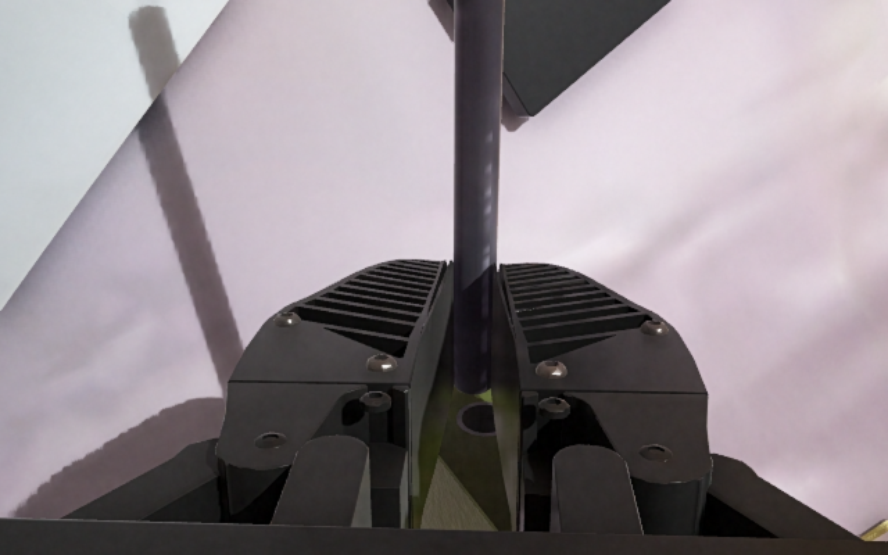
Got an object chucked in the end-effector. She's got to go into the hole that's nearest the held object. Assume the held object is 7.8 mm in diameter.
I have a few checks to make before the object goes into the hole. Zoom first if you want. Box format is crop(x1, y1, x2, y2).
crop(350, 190, 620, 460)
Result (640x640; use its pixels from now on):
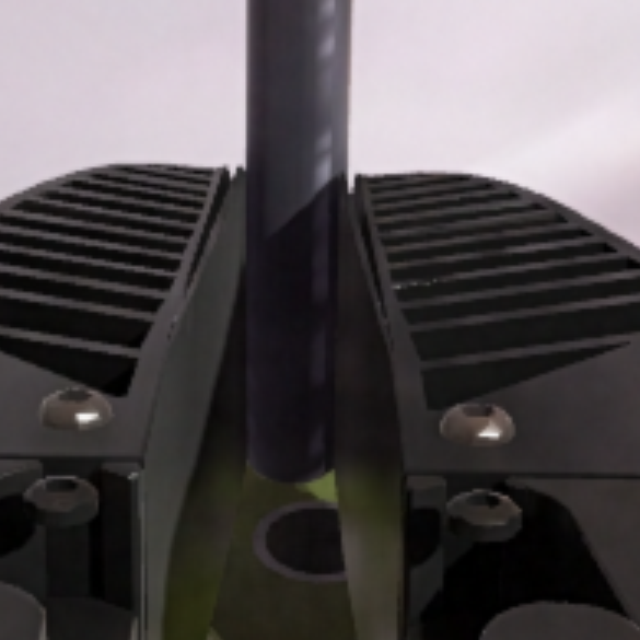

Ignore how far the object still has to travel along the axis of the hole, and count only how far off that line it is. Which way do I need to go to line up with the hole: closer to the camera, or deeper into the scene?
Closer to the camera.

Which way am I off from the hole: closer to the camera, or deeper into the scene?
Deeper into the scene.
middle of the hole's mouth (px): [320, 540]
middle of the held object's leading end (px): [291, 463]
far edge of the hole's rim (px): [320, 507]
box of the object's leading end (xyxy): [245, 437, 338, 489]
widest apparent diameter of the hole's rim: 110 px
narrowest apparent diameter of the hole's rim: 66 px
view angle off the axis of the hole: 53 degrees
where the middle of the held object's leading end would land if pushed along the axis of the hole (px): [291, 511]
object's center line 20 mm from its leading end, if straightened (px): [294, 253]
